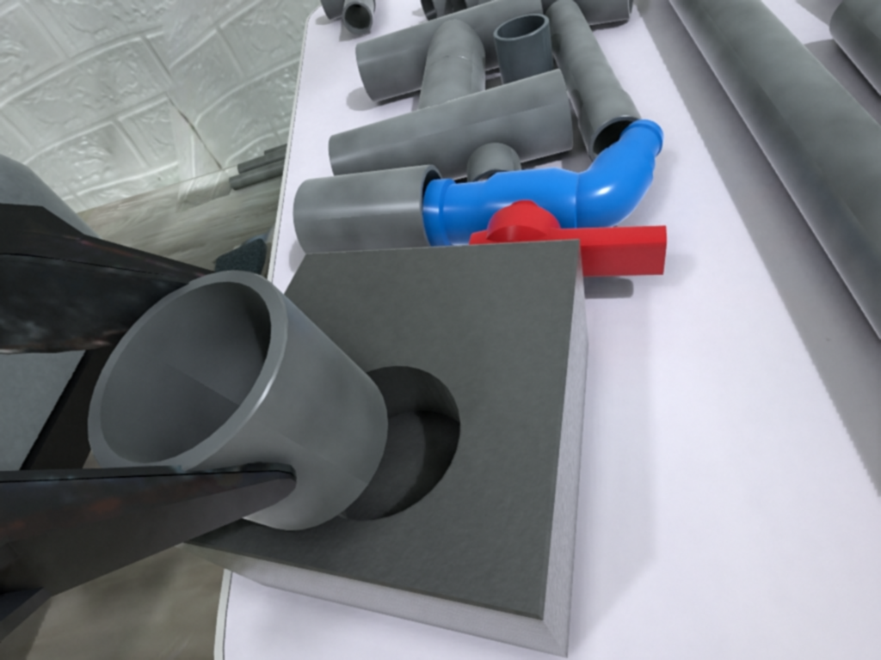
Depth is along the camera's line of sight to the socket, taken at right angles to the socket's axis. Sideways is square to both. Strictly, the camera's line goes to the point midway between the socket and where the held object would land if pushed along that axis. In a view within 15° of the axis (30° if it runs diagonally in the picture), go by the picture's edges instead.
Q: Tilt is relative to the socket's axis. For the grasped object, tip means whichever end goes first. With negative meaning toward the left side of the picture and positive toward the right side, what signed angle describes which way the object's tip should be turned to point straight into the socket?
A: -7°

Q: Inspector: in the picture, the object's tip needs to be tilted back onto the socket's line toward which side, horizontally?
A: Left

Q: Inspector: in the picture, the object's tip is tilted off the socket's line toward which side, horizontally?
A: Right

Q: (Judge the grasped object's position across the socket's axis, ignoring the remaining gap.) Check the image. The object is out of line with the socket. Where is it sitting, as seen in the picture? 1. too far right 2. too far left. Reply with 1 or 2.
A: 2

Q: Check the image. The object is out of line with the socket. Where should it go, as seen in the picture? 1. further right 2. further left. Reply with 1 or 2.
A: 1

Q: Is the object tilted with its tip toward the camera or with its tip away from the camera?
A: It's tilted 3° with its tip away from the camera.
